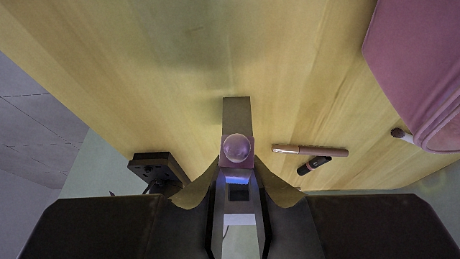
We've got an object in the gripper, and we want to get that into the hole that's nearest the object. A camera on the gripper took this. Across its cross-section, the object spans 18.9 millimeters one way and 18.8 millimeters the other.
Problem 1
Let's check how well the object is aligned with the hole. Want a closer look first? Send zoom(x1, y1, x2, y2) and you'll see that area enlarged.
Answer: zoom(160, 100, 290, 230)
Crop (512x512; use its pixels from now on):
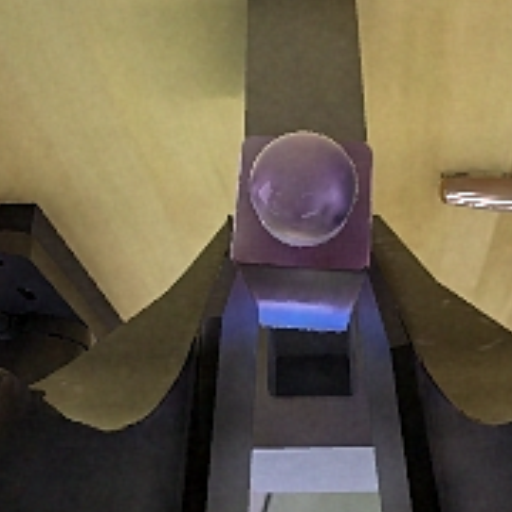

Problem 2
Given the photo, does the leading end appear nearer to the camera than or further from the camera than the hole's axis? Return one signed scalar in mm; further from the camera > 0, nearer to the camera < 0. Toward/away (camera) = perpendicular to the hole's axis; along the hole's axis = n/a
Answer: +10.8

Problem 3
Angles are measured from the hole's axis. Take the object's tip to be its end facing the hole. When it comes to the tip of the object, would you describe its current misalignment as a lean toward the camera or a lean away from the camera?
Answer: Away

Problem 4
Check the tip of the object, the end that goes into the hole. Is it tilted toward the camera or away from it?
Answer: Away from it

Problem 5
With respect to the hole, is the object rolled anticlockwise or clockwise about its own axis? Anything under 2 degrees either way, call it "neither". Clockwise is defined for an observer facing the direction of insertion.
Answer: clockwise

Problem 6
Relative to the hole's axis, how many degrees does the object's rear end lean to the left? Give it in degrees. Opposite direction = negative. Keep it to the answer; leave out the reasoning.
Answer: 0

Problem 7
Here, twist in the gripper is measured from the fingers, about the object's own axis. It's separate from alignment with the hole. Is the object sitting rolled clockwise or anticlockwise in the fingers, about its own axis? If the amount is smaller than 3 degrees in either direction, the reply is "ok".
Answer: clockwise

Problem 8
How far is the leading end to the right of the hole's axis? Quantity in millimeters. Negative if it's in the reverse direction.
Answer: -0.8

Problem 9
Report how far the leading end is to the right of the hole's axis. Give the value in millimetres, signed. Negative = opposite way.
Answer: -0.8

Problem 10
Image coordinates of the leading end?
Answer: (305, 285)

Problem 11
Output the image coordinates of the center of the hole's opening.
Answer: (311, 352)

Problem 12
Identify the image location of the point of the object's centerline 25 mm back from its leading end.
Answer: (304, 262)

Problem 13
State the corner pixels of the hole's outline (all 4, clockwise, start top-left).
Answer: (267, 310), (353, 309), (358, 396), (267, 397)

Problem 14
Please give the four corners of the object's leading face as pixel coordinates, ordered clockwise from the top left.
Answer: (266, 240), (350, 245), (346, 332), (258, 325)

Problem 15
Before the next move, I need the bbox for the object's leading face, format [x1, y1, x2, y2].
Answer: [258, 240, 350, 332]

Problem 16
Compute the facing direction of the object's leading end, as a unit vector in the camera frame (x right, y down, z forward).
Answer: [0.04, 0.36, 0.93]

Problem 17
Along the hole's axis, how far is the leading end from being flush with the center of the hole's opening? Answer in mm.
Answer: 12.3 mm

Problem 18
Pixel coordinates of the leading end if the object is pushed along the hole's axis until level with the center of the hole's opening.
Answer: (306, 305)

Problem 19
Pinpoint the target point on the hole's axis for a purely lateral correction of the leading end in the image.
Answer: (311, 334)
